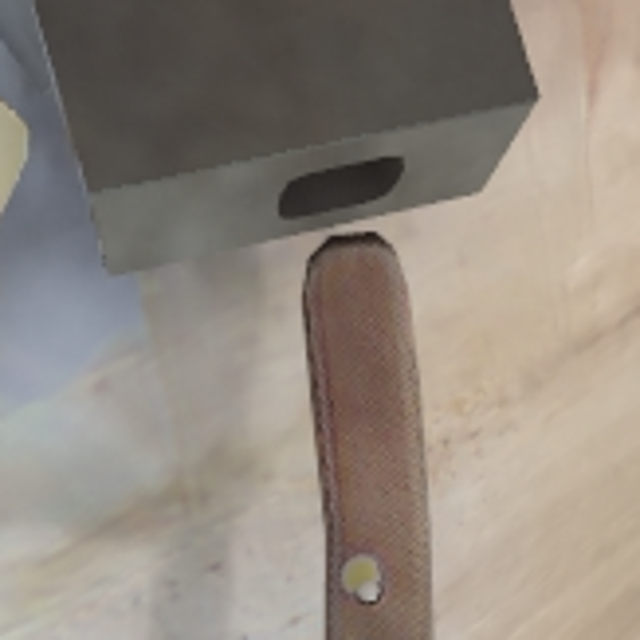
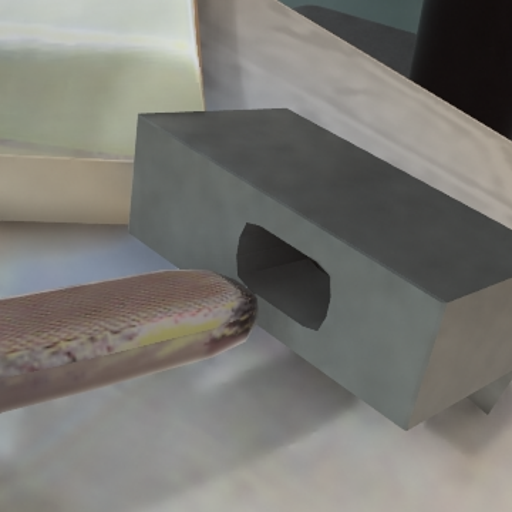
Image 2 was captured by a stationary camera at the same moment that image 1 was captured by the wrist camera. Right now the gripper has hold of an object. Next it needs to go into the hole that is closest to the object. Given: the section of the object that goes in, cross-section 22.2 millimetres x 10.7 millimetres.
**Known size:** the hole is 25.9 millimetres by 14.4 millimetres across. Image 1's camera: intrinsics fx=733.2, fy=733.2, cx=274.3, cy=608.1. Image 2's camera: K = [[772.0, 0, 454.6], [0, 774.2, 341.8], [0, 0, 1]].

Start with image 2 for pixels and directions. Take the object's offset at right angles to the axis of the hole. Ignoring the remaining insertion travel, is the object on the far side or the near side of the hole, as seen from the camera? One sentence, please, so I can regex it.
It is on the far side.
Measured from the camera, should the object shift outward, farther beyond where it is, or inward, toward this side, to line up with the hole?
Inward
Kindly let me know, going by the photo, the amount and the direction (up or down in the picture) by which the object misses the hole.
Down, 2.7 mm
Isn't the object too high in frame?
No
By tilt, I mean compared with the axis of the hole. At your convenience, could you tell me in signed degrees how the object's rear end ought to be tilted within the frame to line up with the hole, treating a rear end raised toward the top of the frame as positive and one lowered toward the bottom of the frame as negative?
-4°
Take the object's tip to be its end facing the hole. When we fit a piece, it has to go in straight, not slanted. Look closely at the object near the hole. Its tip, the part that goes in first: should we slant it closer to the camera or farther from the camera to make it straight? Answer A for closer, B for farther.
B
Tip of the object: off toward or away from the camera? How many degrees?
Toward, 12°
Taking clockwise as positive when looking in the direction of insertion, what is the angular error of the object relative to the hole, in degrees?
-9°
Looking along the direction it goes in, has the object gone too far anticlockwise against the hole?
Yes
